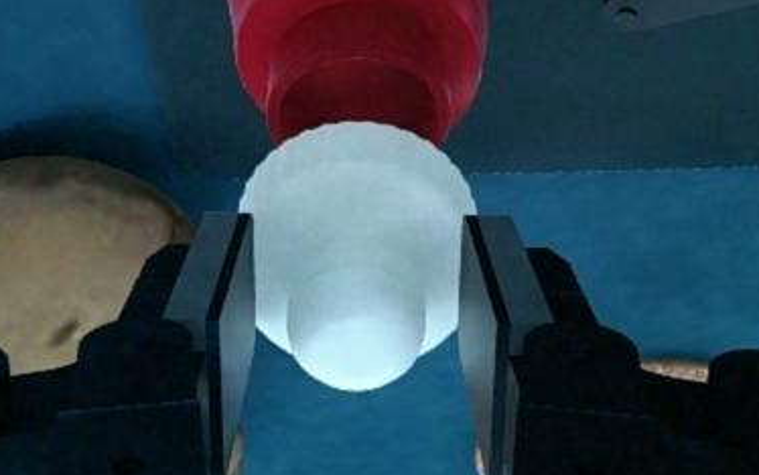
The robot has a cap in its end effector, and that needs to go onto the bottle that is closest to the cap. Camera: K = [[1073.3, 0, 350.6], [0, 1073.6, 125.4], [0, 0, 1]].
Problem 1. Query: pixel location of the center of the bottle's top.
(358, 120)
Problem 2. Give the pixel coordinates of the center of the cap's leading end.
(357, 227)
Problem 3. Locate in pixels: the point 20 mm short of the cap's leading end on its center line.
(356, 300)
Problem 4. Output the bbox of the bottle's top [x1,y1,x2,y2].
[266, 49, 451, 183]
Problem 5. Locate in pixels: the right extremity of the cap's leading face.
(477, 228)
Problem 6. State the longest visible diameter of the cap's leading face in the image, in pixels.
239
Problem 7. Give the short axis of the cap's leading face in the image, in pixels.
204
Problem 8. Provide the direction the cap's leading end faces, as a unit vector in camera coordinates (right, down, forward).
[0.01, -0.44, 0.90]
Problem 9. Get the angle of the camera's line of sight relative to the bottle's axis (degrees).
44
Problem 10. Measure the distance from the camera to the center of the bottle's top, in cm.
17.4 cm
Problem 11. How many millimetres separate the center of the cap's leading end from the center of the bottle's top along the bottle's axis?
12 mm
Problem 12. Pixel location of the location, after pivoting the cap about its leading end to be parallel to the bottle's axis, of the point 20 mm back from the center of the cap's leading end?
(356, 330)
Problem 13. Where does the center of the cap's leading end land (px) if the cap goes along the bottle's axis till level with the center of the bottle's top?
(357, 172)
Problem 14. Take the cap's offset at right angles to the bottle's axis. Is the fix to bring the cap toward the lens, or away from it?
Toward the lens, 12 mm.
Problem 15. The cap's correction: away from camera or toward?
Toward the camera.
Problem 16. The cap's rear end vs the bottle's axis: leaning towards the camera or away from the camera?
towards
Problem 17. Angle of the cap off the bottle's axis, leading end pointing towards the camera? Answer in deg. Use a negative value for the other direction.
-18
